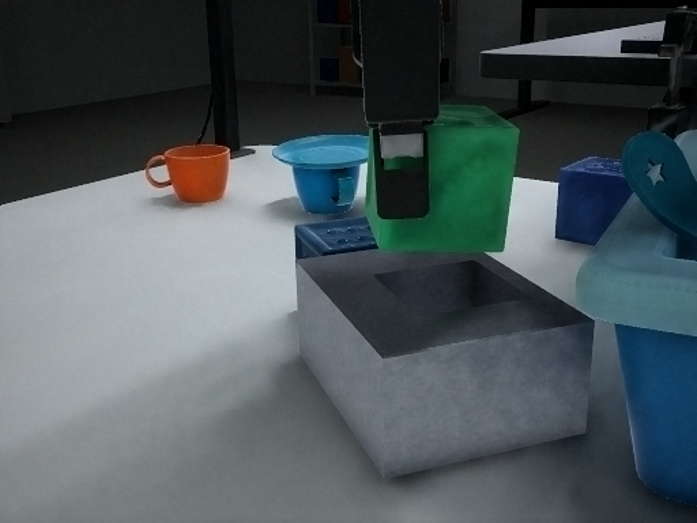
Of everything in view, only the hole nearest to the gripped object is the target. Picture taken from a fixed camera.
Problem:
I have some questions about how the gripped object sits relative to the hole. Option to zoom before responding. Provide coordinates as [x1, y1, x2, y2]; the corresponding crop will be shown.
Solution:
[250, 10, 620, 380]
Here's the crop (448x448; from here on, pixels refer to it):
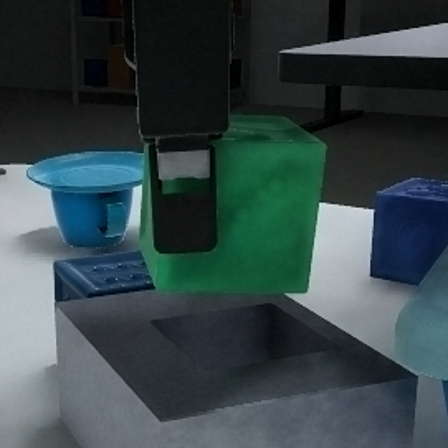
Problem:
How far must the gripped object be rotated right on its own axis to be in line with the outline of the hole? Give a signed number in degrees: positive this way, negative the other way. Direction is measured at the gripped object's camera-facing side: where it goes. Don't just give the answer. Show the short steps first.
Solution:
Across its bottom, its midline runs from (146, 268) to (289, 270)
Matched to the hole, that would run from (150, 274) to (282, 265)
So it's rolled about 14° left
=> 14
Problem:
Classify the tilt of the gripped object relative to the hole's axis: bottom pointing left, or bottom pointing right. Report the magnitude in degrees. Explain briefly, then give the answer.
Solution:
Bottom at (218, 269)
50 mm back along its center line: (230, 135)
If it were straight, that would be at (219, 135)
The difference has a component of 10.8 px right
At about 2.84 px/mm, that's 10.8 / 2.84 = 3.8 mm
Its back end leans asin(3.8 / 50) = 4° that way, so its bottom points left
=> 4° left
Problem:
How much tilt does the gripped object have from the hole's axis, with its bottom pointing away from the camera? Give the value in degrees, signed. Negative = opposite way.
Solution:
1
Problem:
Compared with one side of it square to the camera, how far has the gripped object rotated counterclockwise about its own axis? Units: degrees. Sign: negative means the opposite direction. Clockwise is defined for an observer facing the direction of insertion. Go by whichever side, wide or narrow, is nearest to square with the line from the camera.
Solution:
12
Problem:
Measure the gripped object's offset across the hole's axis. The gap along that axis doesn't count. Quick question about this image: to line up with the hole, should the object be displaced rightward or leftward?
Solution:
It should be displaced rightward.
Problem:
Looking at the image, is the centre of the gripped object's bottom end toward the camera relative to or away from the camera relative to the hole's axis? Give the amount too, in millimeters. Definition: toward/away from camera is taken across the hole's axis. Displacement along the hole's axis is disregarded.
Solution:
1.2 mm toward
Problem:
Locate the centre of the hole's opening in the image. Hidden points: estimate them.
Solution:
(240, 333)
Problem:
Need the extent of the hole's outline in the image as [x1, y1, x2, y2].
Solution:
[147, 302, 342, 371]
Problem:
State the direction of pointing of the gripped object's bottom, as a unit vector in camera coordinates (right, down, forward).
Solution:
[-0.05, 0.94, 0.35]
